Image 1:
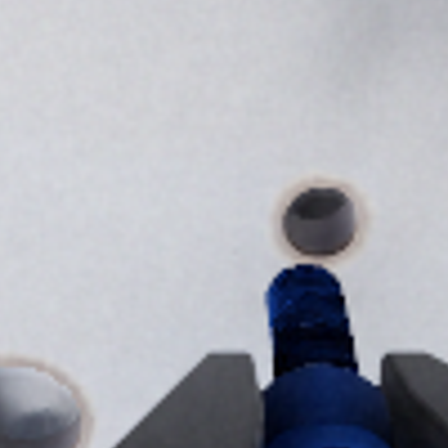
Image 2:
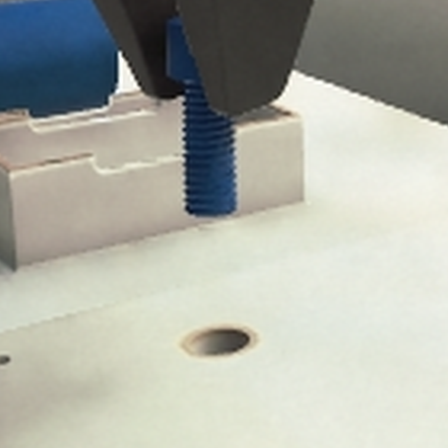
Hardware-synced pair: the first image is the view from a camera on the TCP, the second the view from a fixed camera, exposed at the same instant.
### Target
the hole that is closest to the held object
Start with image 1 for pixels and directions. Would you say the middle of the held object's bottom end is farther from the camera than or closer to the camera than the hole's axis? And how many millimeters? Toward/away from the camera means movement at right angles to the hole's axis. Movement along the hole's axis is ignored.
4.0 mm closer
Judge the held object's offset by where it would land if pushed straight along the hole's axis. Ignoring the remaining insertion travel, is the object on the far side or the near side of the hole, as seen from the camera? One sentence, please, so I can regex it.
It is on the near side.
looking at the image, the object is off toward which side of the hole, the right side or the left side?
the left side
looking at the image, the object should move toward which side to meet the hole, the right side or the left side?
the right side
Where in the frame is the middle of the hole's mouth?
[320, 223]
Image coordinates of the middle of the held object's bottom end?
[303, 294]
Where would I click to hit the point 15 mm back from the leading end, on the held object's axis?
[314, 383]
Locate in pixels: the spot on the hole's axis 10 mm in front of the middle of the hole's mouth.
[327, 263]
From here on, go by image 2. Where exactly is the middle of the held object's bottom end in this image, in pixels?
[211, 210]
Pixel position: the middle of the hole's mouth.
[219, 341]
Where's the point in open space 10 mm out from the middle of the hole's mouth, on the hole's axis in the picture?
[216, 279]
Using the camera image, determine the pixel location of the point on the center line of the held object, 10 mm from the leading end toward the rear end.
[210, 143]
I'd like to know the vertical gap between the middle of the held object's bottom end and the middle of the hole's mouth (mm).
22.7
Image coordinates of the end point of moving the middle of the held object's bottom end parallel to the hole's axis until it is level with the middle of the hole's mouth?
[217, 355]
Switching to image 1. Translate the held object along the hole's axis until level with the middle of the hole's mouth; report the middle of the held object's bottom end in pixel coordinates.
[291, 197]
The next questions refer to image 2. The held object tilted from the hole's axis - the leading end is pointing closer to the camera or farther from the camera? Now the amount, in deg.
2° closer
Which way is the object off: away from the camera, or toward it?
toward
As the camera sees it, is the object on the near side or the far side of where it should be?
the near side
